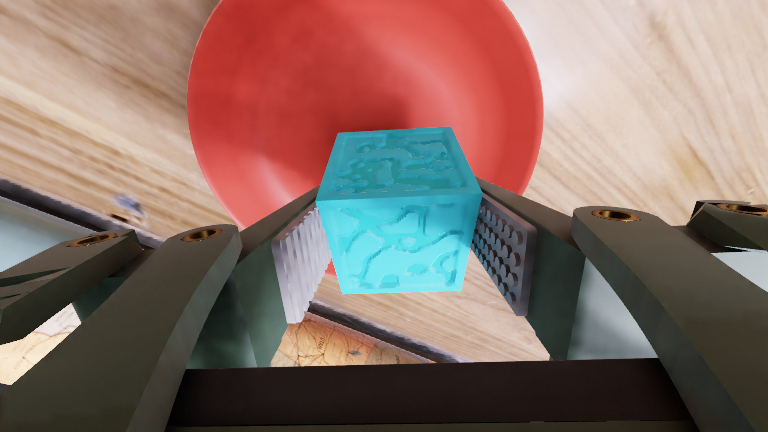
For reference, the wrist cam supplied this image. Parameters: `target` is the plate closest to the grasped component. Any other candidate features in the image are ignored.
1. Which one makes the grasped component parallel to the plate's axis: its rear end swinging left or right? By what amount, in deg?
1° right

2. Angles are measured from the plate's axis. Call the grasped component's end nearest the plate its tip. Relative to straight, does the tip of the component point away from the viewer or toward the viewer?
toward

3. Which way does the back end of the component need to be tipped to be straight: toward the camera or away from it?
The back end needs to be tipped toward the camera.

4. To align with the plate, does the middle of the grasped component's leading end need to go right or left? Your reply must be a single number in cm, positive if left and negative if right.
1.40

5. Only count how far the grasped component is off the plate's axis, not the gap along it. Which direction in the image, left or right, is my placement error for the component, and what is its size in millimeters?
Right, 14.0 mm

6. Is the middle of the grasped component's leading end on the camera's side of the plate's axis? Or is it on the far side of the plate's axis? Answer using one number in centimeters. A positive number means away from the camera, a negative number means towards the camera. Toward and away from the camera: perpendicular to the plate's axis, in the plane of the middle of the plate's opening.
0.05
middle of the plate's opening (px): x=368, y=172
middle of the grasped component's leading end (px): x=395, y=177
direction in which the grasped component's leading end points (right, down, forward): [0.01, -0.65, 0.76]
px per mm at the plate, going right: 1.9
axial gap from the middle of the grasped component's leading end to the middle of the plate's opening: 0.43 cm
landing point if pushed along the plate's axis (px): x=395, y=173
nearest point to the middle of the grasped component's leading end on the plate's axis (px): x=368, y=176
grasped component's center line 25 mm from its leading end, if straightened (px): x=398, y=205
